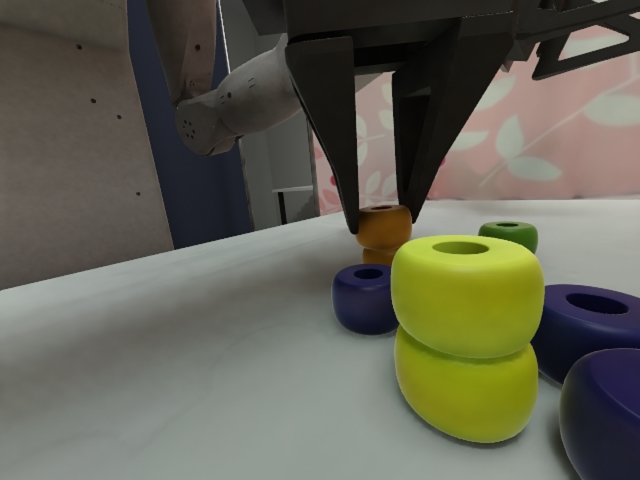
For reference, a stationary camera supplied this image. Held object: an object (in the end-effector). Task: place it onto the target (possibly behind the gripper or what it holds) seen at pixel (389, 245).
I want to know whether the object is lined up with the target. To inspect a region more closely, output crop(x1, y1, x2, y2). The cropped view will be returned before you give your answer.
crop(340, 150, 450, 260)
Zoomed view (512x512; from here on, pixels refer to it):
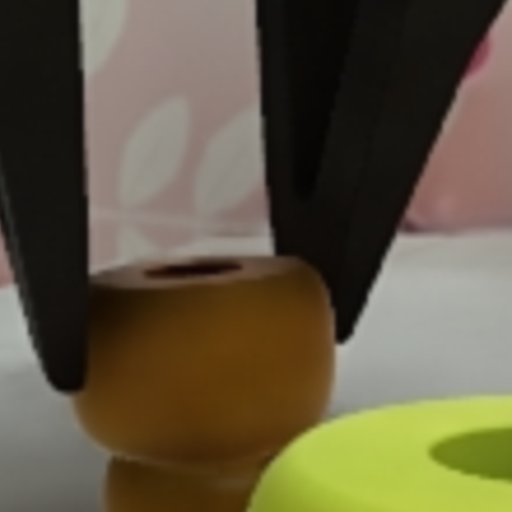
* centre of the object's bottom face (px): [200, 435]
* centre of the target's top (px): [230, 442]
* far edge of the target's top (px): [228, 414]
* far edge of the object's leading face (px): [200, 406]
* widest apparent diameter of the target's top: 239 px
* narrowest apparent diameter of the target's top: 61 px
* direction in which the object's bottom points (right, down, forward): [0.11, 0.97, 0.24]
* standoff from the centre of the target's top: 0 mm
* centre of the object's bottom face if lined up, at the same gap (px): [230, 440]
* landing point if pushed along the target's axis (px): [200, 437]

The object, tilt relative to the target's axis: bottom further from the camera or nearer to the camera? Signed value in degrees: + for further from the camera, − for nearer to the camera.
+1

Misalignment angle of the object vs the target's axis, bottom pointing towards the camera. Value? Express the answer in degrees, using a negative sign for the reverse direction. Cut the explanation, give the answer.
-1
